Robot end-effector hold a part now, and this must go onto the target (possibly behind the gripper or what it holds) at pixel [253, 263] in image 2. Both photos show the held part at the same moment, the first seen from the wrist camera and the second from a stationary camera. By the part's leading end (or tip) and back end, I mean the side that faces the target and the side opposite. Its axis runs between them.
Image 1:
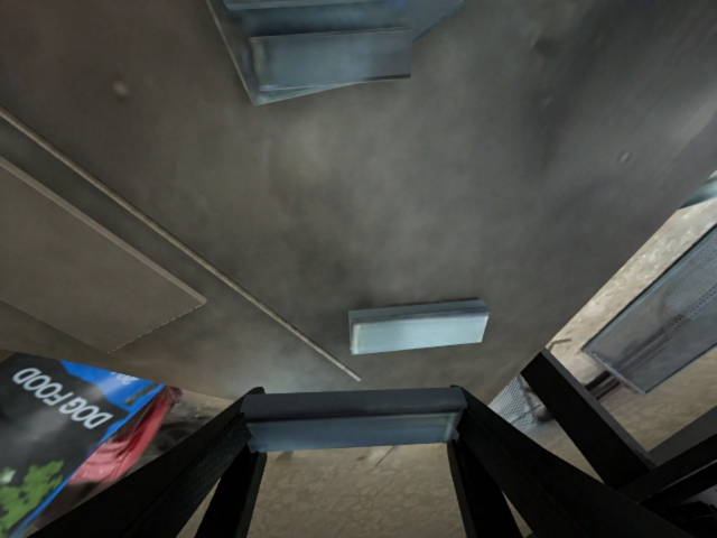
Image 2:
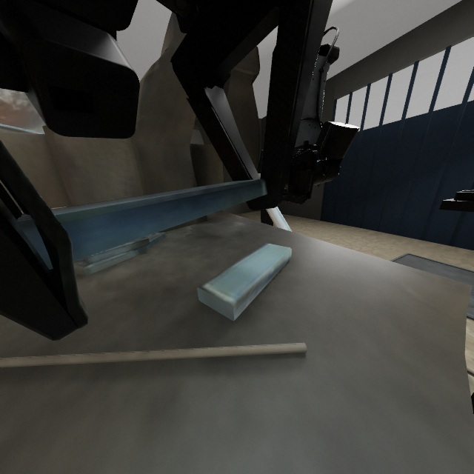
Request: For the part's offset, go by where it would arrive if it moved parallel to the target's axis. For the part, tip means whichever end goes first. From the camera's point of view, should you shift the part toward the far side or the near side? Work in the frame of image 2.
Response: The far side
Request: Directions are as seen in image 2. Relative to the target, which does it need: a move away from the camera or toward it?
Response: away
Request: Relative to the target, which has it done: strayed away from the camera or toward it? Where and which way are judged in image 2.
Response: toward
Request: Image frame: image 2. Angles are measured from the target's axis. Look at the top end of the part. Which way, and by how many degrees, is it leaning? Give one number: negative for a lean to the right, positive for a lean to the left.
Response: +3°
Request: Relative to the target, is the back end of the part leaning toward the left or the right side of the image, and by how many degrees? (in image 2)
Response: Toward the left side, 3 degrees
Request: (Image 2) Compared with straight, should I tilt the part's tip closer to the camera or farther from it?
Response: Closer to the camera.
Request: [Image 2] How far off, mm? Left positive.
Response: 21.6 mm
